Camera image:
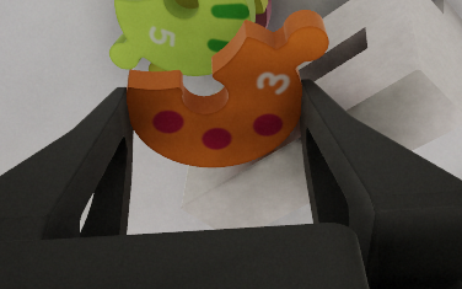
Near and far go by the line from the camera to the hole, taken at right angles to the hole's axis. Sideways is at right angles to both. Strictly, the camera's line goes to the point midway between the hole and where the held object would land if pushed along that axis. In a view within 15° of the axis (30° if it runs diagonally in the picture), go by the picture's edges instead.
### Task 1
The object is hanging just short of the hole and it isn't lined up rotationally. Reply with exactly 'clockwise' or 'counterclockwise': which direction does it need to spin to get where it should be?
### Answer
clockwise
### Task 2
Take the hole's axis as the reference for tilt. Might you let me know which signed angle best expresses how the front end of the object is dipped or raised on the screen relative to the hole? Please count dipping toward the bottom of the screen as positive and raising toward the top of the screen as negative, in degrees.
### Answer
+6°
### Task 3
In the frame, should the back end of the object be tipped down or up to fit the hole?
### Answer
down
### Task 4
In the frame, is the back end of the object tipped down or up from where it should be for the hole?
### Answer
up
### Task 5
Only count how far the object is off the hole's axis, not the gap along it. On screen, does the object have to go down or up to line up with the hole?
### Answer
Up
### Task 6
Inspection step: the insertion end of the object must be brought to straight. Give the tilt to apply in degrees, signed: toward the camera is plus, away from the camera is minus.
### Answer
5°
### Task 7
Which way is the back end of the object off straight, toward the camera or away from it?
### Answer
Toward the camera, by 5°.
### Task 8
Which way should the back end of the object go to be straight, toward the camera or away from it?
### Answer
Away from the camera, by 5°.
